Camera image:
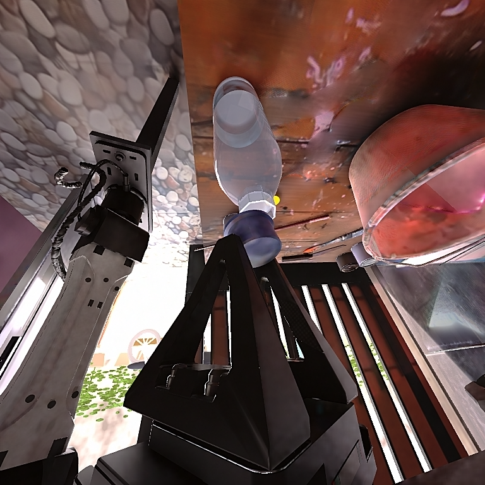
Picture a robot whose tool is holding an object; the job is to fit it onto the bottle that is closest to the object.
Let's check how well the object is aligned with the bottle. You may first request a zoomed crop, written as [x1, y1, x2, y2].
[180, 170, 290, 280]
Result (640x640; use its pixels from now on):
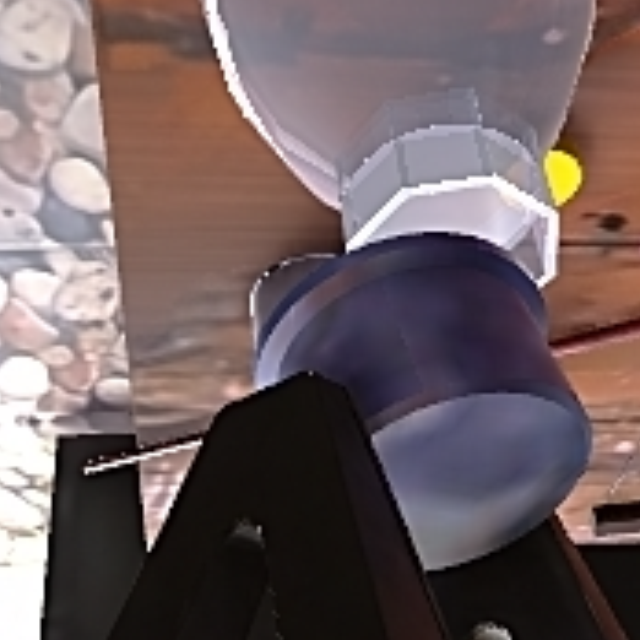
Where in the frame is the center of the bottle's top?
(453, 260)
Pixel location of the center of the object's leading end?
(399, 349)
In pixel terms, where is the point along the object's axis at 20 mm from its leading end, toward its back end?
(454, 490)
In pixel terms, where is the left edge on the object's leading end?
(257, 394)
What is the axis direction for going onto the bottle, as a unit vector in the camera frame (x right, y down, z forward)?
[-0.10, -0.80, 0.60]
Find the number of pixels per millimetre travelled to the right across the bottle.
8.2
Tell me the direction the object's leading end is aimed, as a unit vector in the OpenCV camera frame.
[-0.25, -0.74, 0.62]
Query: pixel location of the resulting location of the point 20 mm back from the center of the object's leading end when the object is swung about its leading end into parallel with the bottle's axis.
(422, 501)
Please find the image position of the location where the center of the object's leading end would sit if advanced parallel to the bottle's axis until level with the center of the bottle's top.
(383, 243)
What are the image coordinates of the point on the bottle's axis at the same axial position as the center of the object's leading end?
(475, 366)
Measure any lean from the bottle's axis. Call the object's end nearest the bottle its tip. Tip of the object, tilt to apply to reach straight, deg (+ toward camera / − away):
2°
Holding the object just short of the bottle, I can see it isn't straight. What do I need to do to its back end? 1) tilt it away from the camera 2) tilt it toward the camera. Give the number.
1
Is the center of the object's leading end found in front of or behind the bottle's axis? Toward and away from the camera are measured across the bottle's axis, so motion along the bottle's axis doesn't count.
In front
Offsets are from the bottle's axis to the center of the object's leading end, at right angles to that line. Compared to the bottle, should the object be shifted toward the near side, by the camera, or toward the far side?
Toward the far side, 5 mm.
